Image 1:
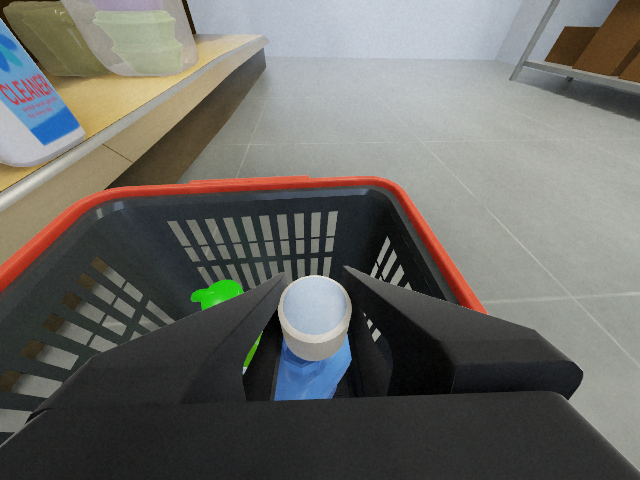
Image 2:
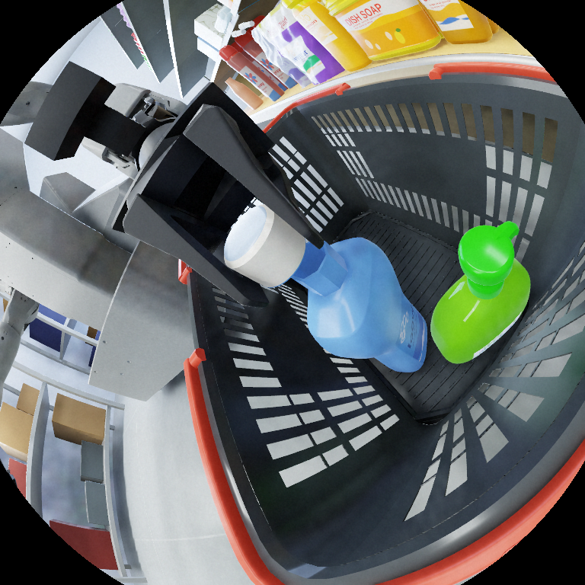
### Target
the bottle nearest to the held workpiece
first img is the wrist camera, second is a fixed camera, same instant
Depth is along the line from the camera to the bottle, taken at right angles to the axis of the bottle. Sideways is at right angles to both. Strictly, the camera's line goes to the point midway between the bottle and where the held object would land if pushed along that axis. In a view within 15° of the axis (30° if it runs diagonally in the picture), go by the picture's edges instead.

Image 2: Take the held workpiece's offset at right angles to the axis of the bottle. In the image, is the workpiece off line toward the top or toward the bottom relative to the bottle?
Toward the bottom

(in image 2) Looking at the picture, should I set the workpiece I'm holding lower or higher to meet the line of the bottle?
higher

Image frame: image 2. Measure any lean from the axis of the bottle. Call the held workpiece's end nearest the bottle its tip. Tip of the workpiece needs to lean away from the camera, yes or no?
No

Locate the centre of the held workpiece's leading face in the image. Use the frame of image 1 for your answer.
(315, 326)

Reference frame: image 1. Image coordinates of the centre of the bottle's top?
(302, 340)

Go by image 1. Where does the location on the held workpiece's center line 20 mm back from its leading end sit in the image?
(314, 304)

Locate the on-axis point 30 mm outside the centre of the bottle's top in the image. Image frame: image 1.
(298, 316)

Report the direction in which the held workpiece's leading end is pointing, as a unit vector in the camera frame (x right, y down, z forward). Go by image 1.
[-0.01, 0.73, 0.68]

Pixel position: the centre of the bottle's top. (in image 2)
(307, 259)

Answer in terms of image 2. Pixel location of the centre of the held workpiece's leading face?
(280, 256)

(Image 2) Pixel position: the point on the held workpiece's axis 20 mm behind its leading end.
(246, 234)

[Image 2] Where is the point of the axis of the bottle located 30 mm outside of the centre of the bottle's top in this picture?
(262, 224)

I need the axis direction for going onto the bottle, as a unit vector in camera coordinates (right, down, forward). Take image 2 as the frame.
[0.66, 0.40, 0.63]

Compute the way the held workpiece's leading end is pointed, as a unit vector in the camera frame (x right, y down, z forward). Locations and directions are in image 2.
[0.64, 0.36, 0.68]

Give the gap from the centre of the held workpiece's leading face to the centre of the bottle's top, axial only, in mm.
14 mm

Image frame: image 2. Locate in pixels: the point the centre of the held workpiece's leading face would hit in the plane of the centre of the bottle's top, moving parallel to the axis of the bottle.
(300, 271)

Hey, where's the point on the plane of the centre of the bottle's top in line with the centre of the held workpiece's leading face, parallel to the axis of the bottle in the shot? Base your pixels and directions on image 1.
(315, 336)
